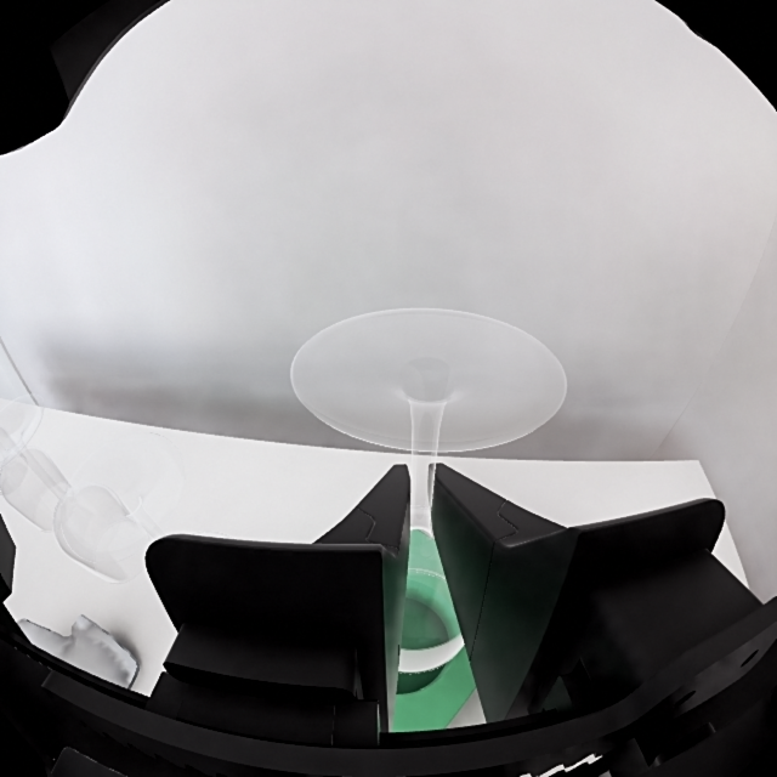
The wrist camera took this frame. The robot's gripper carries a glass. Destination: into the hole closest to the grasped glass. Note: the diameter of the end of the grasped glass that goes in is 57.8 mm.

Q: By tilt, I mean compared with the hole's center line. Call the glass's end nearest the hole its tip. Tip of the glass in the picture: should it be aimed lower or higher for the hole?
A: higher
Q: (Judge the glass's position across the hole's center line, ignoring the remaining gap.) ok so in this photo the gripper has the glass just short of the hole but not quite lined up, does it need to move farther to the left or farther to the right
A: farther to the left
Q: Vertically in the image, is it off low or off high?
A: High
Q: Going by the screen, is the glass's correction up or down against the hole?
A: The correction is down on the screen.
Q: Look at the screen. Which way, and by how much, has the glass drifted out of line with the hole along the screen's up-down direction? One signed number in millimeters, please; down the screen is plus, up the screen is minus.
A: -6.5 mm
